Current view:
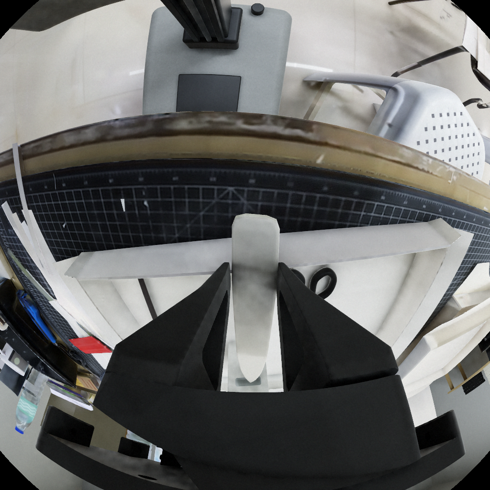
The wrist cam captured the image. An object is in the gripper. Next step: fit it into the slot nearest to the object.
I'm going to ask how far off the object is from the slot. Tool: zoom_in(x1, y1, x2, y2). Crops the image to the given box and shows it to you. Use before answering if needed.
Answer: zoom_in(200, 300, 300, 400)
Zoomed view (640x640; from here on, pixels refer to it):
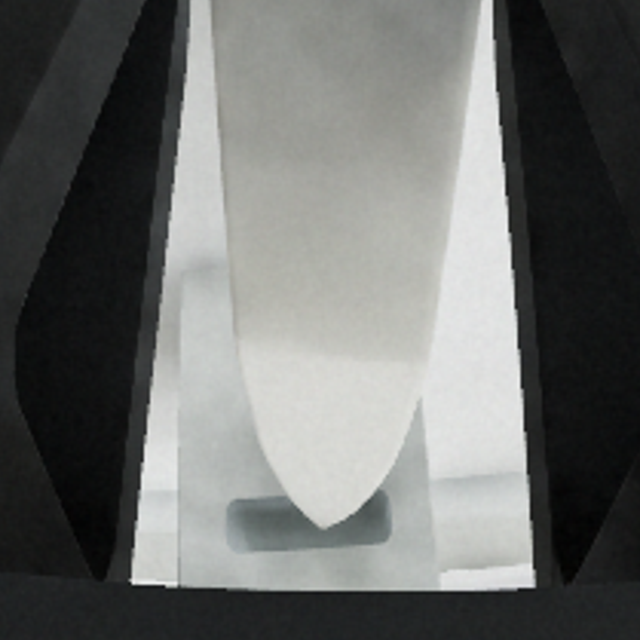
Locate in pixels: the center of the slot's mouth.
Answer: (308, 521)
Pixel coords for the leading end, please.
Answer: (324, 519)
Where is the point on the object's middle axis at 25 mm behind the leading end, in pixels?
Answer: (327, 461)
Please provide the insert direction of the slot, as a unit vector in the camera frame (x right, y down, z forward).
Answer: [0.10, 0.82, 0.56]
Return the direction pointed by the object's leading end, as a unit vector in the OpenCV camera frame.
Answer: [0.00, 0.83, 0.55]
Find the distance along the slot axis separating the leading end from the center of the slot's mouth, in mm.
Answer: 0 mm
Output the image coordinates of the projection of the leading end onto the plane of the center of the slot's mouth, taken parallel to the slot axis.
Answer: (324, 519)
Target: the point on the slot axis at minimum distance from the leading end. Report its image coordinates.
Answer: (308, 521)
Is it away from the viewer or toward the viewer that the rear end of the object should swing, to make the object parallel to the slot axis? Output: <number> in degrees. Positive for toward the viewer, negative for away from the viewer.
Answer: 0
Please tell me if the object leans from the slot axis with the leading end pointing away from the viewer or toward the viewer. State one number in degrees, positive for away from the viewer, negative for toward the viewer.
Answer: 0
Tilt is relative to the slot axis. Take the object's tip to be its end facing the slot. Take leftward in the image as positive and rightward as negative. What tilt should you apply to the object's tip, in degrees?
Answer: -6°
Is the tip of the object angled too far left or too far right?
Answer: Too far left
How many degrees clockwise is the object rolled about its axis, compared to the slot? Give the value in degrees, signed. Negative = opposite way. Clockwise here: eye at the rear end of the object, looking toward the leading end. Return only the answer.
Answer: 14
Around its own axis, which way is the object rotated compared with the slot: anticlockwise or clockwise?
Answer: clockwise
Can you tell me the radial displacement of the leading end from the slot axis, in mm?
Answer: 3 mm
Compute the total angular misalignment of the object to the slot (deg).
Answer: 6°
